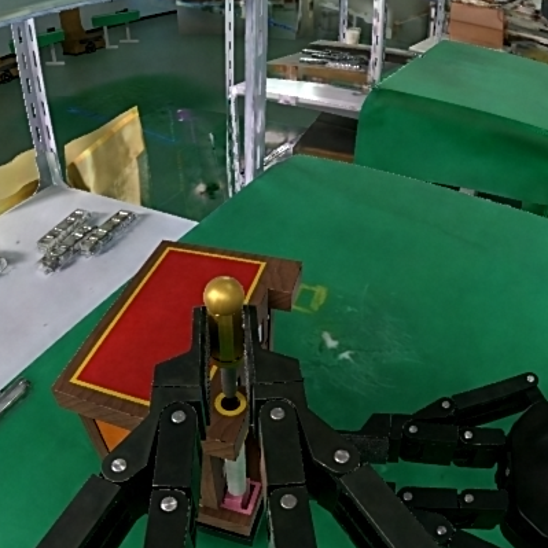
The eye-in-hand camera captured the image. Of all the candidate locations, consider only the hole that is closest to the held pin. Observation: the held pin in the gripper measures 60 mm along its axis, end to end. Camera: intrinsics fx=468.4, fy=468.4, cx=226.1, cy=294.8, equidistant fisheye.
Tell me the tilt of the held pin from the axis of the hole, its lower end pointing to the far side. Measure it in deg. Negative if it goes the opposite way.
-1.0

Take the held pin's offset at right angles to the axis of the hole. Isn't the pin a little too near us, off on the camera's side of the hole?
No

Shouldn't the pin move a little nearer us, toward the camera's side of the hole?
Yes

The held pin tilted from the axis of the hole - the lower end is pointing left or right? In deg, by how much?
Left, 0.3°

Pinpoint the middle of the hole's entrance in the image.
(230, 402)

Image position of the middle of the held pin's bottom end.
(230, 395)

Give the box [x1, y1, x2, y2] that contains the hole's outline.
[221, 396, 239, 409]

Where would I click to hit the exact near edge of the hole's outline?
(231, 409)

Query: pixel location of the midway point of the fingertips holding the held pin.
(226, 321)

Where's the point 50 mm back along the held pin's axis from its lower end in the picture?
(224, 303)

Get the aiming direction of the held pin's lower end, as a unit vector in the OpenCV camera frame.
[0.04, 0.78, 0.63]

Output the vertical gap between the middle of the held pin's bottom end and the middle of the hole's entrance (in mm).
1.1 mm

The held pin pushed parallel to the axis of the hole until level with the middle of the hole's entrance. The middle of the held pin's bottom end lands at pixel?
(230, 396)
